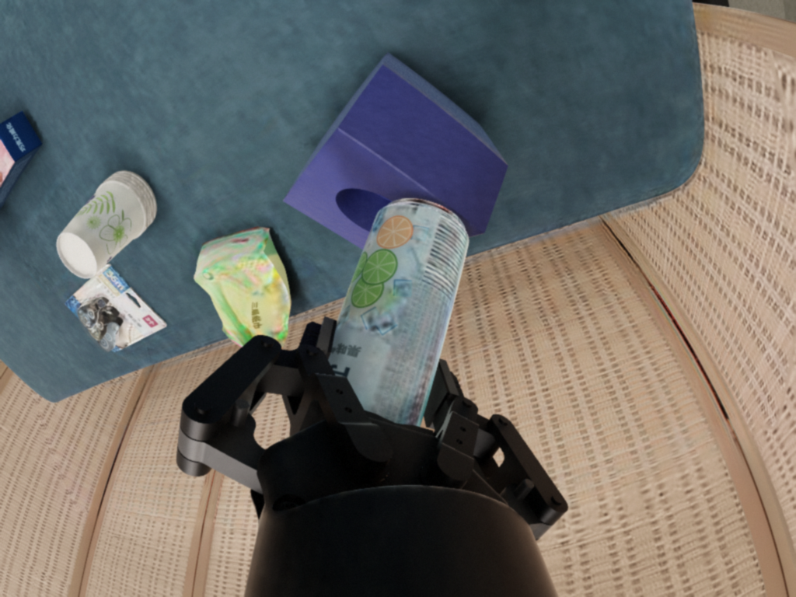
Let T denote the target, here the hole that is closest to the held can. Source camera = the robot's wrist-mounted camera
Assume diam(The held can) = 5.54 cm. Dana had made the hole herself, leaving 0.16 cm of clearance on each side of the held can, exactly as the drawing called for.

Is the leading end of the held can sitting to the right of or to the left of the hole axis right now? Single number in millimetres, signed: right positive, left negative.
28.5

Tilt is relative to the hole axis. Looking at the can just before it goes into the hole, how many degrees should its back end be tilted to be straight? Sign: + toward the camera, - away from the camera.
-5.4°

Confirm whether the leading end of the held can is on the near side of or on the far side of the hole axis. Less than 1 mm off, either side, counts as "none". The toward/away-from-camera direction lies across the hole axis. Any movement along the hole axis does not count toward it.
near side

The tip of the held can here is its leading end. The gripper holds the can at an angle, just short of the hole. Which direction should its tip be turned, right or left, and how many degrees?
Right, 5.4 degrees
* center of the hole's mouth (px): (376, 216)
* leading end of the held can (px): (424, 224)
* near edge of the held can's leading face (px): (437, 202)
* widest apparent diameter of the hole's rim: 90 px
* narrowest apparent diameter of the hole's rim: 38 px
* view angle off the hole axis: 65.5 degrees
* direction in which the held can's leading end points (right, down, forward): [0.28, -0.90, 0.33]
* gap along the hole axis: 3.8 mm
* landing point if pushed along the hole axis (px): (426, 218)
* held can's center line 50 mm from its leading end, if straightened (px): (389, 300)
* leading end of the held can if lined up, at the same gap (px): (373, 221)
